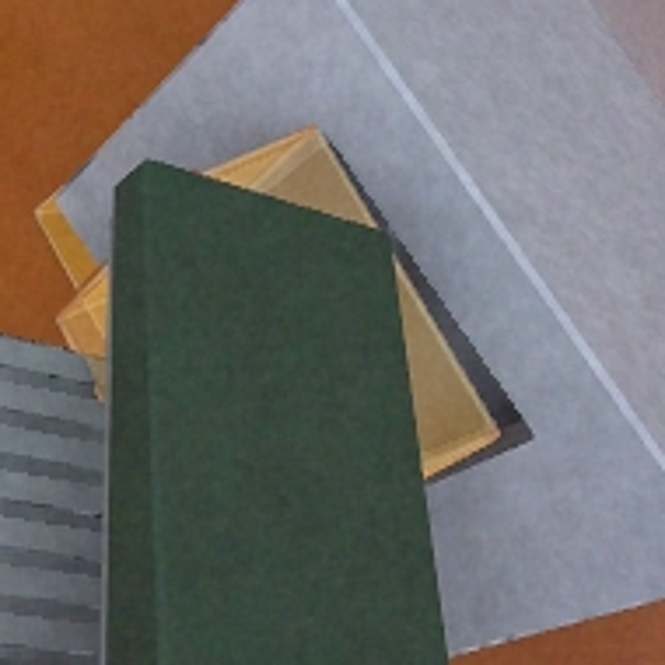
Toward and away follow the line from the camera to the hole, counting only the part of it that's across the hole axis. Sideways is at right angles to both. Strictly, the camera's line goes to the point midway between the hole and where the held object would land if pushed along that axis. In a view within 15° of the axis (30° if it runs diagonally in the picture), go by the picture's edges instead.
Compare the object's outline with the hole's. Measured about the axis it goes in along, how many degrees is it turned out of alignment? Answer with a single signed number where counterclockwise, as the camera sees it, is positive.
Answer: +3 degrees
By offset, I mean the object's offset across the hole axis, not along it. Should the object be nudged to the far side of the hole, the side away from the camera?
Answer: Yes
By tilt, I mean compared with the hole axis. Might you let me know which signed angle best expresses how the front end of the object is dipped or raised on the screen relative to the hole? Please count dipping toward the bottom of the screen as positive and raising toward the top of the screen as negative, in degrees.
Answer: +9°
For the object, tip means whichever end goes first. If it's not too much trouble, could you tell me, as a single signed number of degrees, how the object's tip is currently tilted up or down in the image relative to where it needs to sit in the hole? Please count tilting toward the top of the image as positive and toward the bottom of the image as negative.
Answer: -9°
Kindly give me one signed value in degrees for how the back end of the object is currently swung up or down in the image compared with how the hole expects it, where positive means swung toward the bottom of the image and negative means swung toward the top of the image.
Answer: -9°
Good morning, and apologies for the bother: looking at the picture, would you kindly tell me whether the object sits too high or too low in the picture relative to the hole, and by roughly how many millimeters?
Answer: Too high, by 1 mm
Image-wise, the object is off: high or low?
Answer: High
